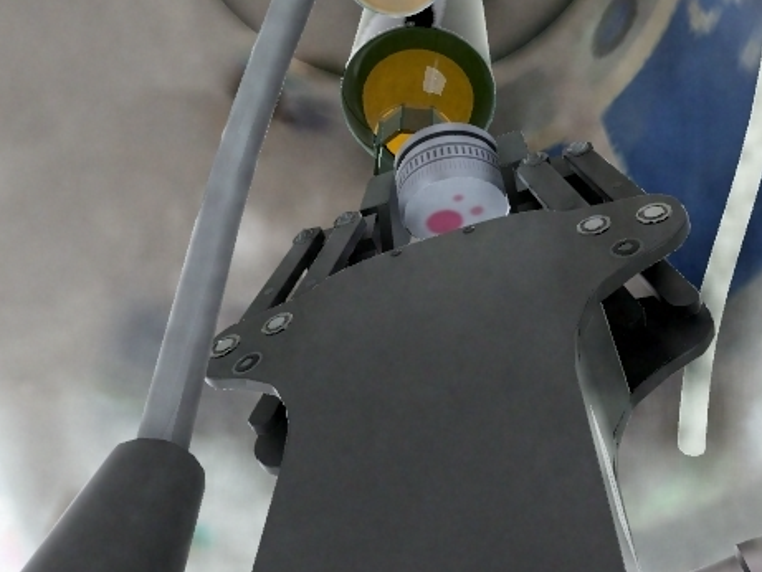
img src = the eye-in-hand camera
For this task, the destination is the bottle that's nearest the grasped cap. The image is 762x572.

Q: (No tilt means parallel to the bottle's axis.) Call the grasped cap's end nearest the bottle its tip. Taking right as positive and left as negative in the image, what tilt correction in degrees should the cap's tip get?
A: 8°

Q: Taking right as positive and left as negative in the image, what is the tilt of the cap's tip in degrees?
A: -8°

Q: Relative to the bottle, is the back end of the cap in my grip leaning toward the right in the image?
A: Yes

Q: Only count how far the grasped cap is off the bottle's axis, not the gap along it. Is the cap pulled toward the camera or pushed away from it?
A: pulled

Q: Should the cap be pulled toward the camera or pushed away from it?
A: pushed

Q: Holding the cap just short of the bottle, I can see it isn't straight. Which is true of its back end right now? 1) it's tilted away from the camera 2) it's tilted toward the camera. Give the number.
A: 1

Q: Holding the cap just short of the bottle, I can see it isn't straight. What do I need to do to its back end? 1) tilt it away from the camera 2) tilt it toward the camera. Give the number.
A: 2

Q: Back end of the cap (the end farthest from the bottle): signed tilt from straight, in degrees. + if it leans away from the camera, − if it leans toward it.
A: 11°

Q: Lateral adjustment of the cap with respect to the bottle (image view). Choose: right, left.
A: Left

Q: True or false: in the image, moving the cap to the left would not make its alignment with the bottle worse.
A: True

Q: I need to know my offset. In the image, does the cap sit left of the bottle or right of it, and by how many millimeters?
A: Right of it, 9 mm
